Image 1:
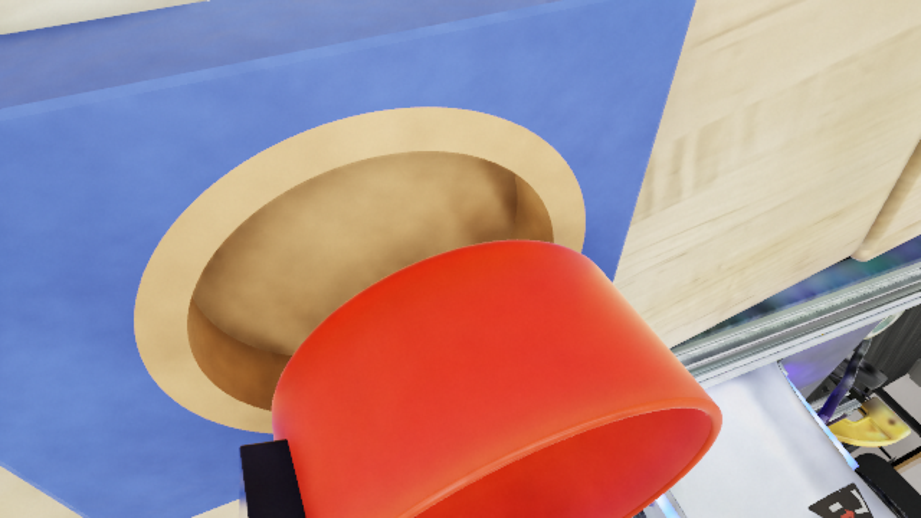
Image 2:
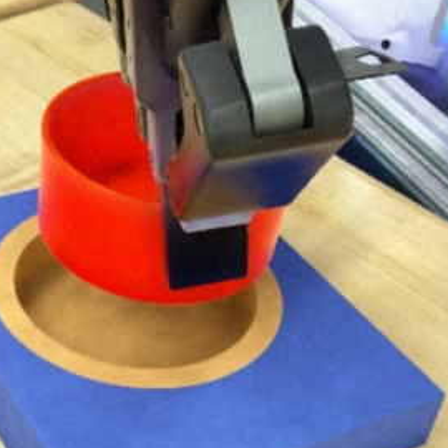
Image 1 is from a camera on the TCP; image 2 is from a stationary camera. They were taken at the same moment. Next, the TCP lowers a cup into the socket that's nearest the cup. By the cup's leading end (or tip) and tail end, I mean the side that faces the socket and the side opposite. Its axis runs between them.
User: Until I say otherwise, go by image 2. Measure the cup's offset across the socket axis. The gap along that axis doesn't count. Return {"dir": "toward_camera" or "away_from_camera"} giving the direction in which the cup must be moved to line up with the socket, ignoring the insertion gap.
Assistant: {"dir": "toward_camera"}
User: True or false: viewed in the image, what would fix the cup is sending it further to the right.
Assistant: False
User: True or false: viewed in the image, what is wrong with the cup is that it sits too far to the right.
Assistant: True
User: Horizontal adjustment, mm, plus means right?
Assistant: -3 mm
